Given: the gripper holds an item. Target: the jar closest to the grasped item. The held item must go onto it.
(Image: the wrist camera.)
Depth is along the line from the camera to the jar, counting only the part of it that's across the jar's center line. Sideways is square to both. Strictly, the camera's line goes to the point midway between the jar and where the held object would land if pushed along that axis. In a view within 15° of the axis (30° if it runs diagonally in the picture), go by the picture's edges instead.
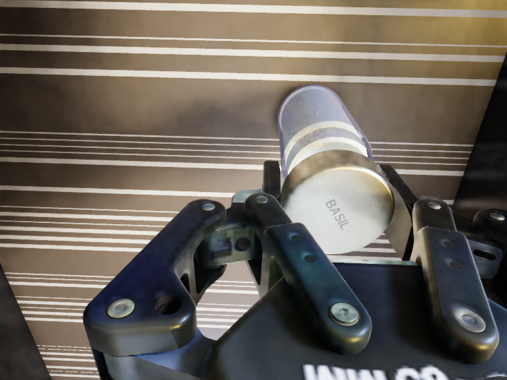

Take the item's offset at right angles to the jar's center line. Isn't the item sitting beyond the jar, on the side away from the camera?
Yes
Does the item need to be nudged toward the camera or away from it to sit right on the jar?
Toward it
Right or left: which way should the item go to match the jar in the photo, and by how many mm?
Right, 1.8 mm
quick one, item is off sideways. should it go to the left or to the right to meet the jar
to the right
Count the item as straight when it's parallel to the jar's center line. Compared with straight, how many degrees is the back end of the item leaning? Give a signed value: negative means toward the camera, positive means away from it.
+4°
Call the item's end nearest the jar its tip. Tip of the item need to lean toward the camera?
No
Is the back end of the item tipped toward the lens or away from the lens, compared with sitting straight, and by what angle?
Away from the lens, 4°
